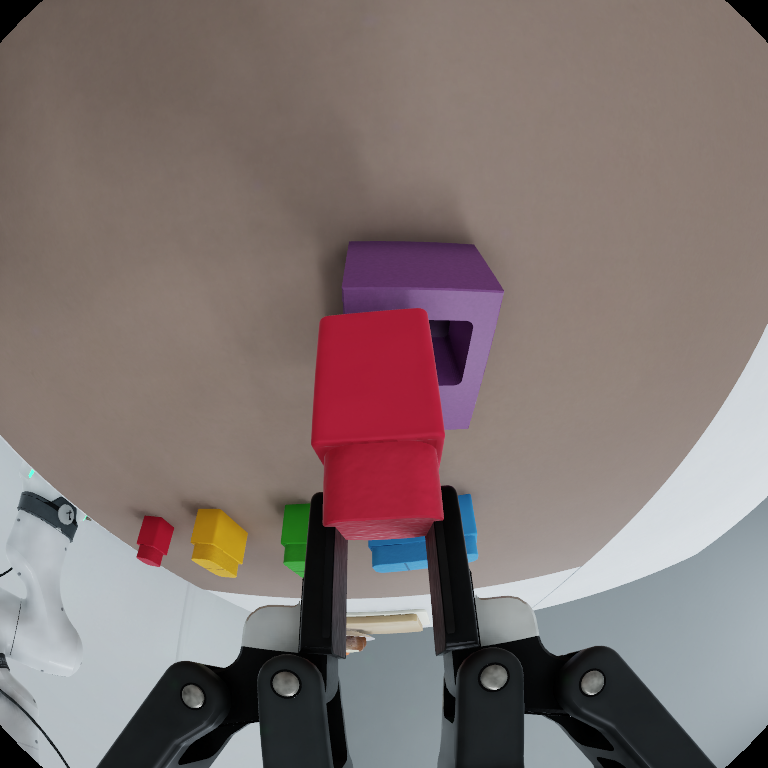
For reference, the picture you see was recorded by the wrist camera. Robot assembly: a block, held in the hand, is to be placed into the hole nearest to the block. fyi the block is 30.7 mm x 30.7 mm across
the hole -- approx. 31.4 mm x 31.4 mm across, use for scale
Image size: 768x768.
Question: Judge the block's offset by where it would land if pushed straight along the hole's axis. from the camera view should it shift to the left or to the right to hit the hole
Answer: to the right
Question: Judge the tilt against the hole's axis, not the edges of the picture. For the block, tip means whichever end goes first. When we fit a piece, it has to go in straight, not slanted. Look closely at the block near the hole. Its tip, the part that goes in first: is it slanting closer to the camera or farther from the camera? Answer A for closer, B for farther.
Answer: A
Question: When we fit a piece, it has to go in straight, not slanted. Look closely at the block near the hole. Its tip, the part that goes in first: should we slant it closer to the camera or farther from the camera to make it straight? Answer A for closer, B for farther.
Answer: B
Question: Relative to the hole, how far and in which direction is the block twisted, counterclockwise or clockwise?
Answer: It's twisted 6° counterclockwise.
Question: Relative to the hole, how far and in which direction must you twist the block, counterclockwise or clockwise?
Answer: Twist it 6° clockwise.
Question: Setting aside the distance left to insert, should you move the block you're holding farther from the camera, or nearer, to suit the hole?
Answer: Farther
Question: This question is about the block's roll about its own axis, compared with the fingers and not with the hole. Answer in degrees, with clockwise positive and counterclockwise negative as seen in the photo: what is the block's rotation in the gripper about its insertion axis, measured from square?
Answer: -3°
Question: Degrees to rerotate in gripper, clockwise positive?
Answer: +3°
